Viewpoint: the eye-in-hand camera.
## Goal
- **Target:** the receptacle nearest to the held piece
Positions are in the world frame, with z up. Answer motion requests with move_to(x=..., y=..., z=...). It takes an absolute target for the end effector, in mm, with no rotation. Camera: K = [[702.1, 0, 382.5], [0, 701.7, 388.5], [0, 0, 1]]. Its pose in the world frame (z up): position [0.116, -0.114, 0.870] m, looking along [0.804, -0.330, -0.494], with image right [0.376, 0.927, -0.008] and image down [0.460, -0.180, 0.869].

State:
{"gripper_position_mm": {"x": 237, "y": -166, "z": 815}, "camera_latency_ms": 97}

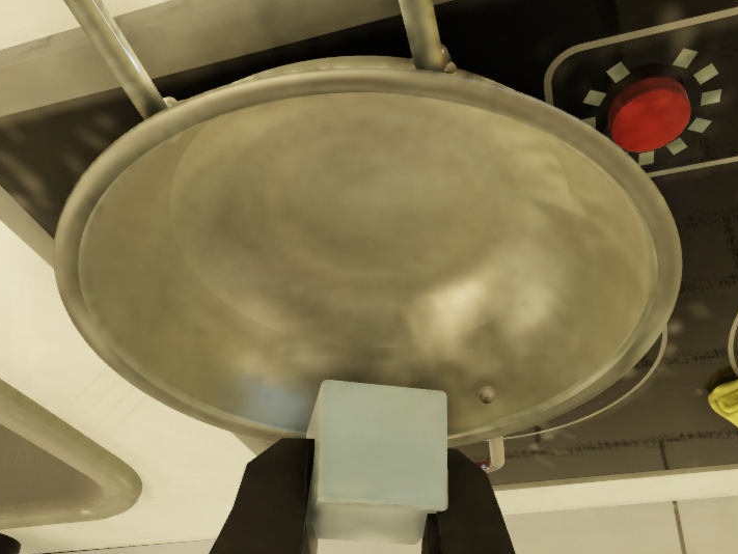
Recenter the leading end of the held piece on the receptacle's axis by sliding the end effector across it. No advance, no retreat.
move_to(x=212, y=-156, z=815)
